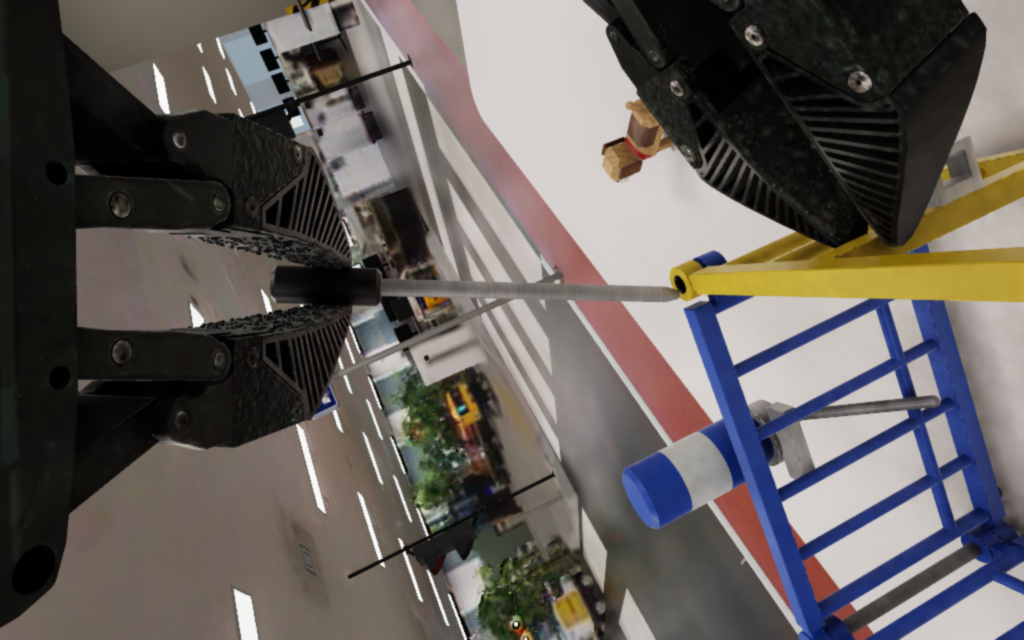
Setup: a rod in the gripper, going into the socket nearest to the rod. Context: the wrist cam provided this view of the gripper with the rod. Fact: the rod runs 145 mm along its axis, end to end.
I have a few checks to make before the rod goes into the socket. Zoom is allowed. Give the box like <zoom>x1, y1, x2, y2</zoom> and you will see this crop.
<zoom>570, 240, 700, 370</zoom>
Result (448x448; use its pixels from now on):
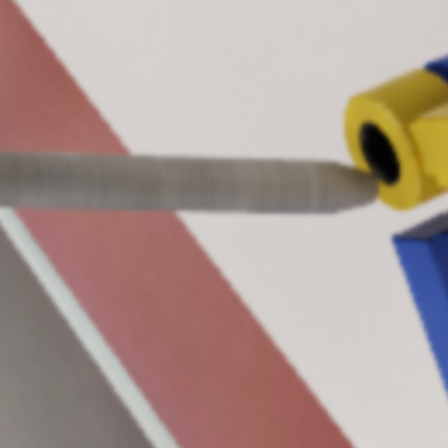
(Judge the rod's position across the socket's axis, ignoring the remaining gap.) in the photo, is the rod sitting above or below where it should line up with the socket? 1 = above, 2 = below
2
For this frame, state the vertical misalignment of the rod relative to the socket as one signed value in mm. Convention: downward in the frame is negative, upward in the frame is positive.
-3.1 mm
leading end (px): [371, 188]
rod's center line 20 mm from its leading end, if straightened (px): [214, 260]
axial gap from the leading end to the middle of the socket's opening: 2.2 mm
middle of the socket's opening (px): [379, 153]
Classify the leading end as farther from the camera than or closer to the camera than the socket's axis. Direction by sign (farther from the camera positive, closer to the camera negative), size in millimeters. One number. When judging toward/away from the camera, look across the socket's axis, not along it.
0.7
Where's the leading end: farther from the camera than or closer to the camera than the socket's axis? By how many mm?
0.7 mm farther
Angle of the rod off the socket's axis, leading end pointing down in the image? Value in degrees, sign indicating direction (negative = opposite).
23.9
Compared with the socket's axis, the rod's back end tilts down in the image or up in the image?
up
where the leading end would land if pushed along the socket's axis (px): [388, 180]
